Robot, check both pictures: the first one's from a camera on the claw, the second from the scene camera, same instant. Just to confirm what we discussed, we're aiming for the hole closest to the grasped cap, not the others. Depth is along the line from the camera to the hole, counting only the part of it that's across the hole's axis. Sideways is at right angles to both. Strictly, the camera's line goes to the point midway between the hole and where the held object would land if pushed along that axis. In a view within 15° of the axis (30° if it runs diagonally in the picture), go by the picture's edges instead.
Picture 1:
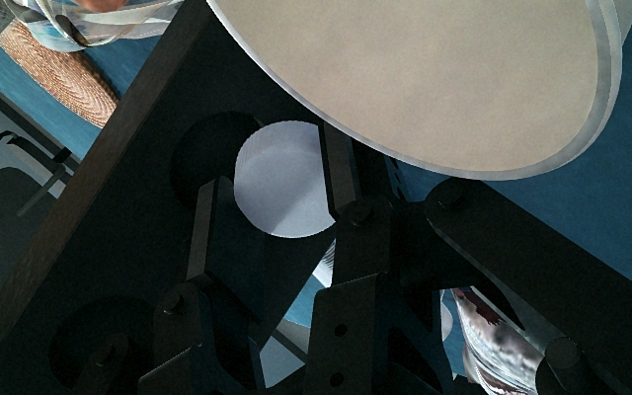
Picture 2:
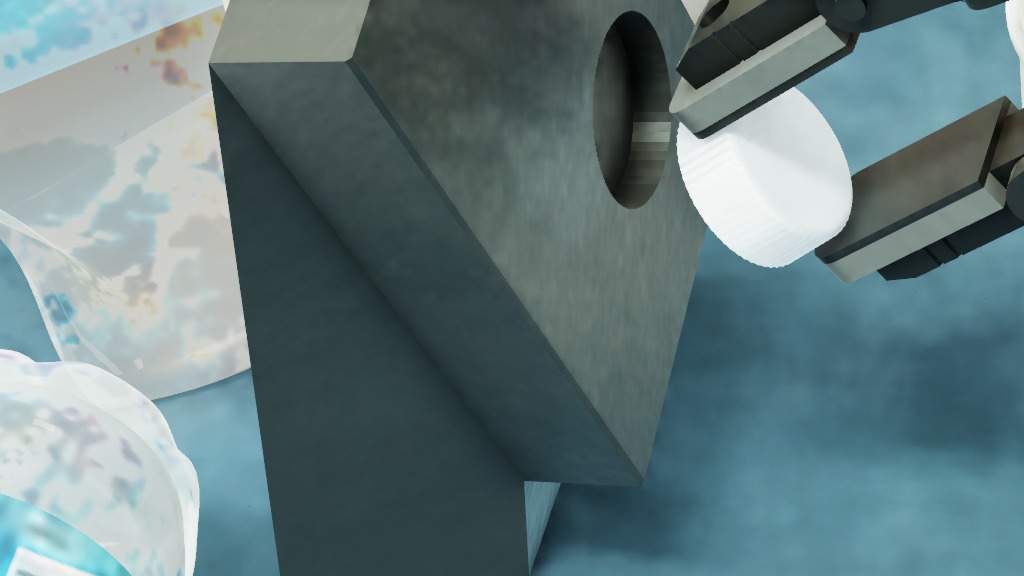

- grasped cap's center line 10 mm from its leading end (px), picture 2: [784, 158]
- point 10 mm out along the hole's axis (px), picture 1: [238, 178]
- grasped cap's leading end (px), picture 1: [292, 169]

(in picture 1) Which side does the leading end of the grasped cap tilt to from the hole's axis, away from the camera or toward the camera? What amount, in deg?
away, 12°

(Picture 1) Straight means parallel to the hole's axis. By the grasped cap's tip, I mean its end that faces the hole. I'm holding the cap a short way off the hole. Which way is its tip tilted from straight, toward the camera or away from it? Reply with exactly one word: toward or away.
away
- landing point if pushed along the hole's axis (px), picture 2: [642, 182]
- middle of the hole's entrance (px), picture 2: [633, 110]
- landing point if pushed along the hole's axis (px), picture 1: [264, 149]

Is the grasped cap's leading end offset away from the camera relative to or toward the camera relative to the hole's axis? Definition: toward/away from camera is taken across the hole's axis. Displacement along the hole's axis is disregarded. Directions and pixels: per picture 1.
away

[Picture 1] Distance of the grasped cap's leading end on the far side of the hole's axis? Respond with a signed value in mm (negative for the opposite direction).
7.0

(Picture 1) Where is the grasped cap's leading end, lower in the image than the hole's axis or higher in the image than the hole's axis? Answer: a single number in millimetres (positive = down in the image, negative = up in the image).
-11.2

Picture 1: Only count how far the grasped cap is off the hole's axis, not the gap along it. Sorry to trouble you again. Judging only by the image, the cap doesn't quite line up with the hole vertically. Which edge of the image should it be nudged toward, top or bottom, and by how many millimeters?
Bottom, 11.2 mm
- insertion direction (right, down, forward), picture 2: [-0.90, -0.02, 0.43]
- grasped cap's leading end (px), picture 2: [741, 183]

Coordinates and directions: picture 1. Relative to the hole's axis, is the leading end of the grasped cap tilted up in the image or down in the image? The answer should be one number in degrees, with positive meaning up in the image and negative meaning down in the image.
28
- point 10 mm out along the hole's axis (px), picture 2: [687, 109]
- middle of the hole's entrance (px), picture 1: [225, 167]

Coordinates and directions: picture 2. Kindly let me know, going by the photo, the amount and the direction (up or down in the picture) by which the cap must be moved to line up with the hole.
Up, 12.5 mm

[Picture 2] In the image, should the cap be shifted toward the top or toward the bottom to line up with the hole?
Toward the top

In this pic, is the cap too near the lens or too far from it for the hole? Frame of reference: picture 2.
Too far

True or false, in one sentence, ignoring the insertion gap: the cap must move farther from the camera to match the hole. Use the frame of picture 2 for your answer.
False, it must not move farther from the camera.
